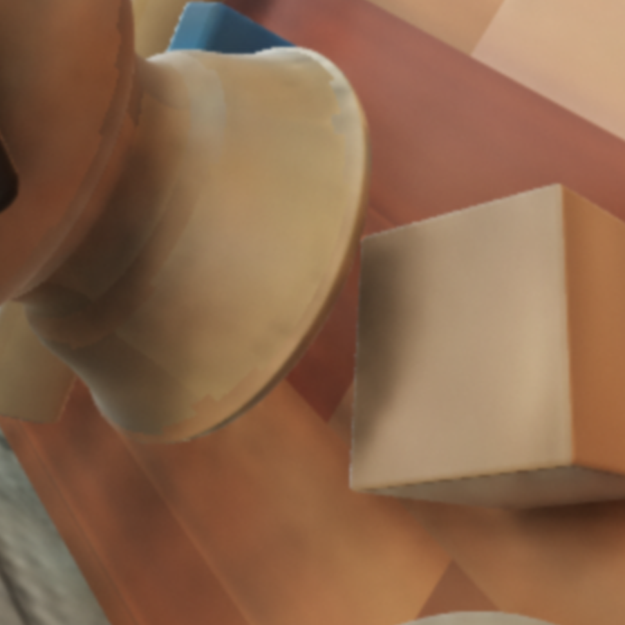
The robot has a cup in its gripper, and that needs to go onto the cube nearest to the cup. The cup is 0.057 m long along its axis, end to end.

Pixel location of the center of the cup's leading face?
[230, 239]

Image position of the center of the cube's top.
[453, 336]

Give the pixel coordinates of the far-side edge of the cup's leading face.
[134, 208]

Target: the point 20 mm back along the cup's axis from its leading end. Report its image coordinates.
[45, 161]

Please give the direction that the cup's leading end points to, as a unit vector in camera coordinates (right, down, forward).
[0.58, 0.39, 0.71]

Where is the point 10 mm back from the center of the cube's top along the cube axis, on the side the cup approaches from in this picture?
[392, 315]

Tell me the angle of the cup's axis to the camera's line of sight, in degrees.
57 degrees

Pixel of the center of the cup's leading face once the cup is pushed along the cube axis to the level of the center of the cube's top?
[363, 286]

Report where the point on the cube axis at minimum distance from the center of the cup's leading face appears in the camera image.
[321, 292]

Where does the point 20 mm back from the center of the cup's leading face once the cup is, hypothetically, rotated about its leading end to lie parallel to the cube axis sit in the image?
[48, 175]

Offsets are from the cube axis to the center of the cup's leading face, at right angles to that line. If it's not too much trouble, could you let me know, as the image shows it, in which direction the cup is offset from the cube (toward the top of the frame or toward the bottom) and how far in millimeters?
Toward the top of the frame, 2 mm

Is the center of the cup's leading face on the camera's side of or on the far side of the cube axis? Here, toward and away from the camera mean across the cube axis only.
far side

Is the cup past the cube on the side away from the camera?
Yes

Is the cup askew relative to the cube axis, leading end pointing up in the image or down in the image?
down

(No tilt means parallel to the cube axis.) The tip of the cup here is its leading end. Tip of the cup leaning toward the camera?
Yes

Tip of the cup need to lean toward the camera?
No
